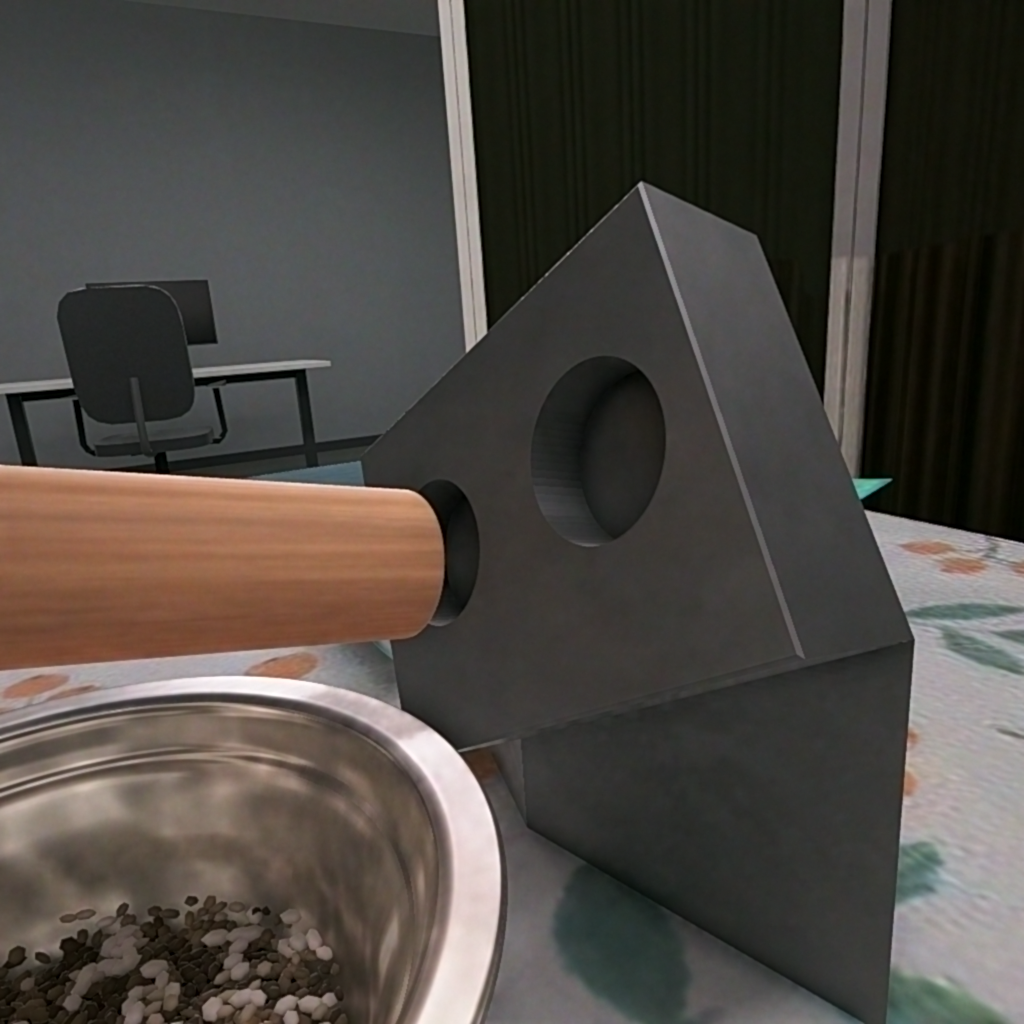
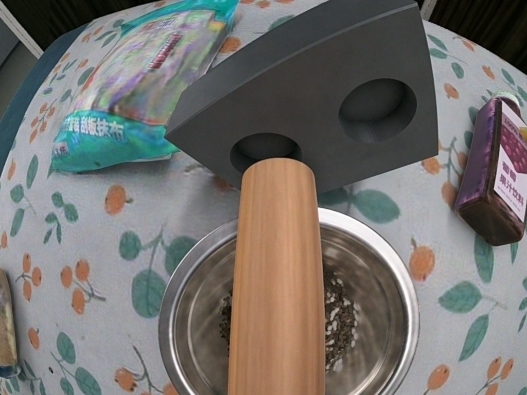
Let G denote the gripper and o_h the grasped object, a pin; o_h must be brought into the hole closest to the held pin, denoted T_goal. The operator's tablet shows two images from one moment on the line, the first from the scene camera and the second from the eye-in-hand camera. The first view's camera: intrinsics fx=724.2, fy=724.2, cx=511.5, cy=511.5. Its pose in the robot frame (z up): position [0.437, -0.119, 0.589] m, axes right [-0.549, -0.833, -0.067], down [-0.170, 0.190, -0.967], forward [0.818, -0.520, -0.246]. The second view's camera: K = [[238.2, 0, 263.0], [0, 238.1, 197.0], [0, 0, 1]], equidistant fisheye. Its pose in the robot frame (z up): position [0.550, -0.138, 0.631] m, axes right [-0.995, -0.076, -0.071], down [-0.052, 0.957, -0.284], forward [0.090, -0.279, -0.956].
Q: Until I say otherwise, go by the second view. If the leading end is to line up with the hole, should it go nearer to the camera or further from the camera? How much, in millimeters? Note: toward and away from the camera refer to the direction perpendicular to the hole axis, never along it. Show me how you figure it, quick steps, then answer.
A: The second view: leading end at [278, 179], hole at [266, 158]
The first view: leading end at [407, 563], hole at [437, 552]
Let g be the gap along the axis, d the offset away from the second view's camera, and s the offset to the right in the second view
s ≈ 4.4 mm
In the second view it looks 7.4 mm out along the axis: 0.77 g + 0.64 d - 0.02 s = 7.4
In the first view it looks 2.1 mm across the axis (down is positive): 0.97 d + 0.23 s = 2.1
Solving: g = 8.8 mm, d = 1.1 mm
So: nearer, 1.1 mm

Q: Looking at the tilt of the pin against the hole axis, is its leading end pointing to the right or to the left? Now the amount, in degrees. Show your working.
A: Leading end at [278, 179]
50 mm back along its center line: [278, 325]
If it were straight, that would be at [280, 325]
The difference has a component of 1.5 px to the left
At about 3.48 px/mm, that's 1.5 / 3.48 = 0.4 mm
Its rear end leans asin(0.4 / 50) = 0° that way
So: 0°

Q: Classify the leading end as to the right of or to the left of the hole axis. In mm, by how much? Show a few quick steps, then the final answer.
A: Leading end at [278, 179], hole at [266, 158]
Gap along the axis ≈ 8.9 mm
Pushed straight in, it lands at [277, 160]
Its miss has a component of 11.5 px to the right
Scale that way ≈ 2.6 px/mm
Offset = 11.5 / 2.6 = 4.4 mm
So: right, 4.4 mm
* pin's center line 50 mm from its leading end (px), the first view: [89, 568]
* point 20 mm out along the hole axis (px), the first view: [340, 552]
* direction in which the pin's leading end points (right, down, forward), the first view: [0.78, 0.03, 0.62]
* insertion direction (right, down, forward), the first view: [0.78, 0.03, 0.63]
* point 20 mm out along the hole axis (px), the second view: [266, 204]
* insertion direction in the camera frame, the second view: [0.01, -0.86, 0.50]
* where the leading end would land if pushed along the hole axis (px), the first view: [448, 563]
